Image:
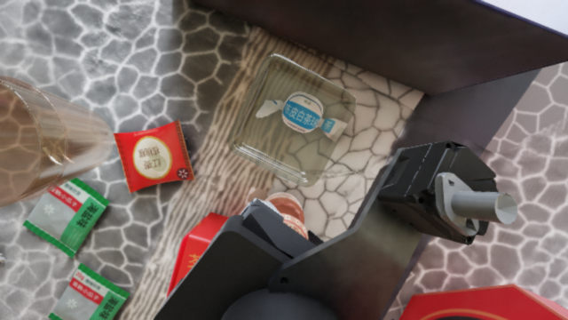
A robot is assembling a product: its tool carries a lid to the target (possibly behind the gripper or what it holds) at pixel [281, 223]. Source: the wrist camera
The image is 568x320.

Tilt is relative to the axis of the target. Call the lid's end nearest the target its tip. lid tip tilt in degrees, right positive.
6
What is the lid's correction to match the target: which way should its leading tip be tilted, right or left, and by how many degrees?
Left, 6 degrees
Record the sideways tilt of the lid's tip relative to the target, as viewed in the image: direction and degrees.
Right, 6°
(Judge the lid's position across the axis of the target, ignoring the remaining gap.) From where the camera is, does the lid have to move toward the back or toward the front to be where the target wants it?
front
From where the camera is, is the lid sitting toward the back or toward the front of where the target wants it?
back
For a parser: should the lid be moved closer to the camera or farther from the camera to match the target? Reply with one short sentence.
It should be moved closer to the camera.
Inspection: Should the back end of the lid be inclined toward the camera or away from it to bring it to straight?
The back end should be inclined 15° toward the camera.
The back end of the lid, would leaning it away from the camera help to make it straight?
No
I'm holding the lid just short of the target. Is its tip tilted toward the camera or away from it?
Toward the camera.
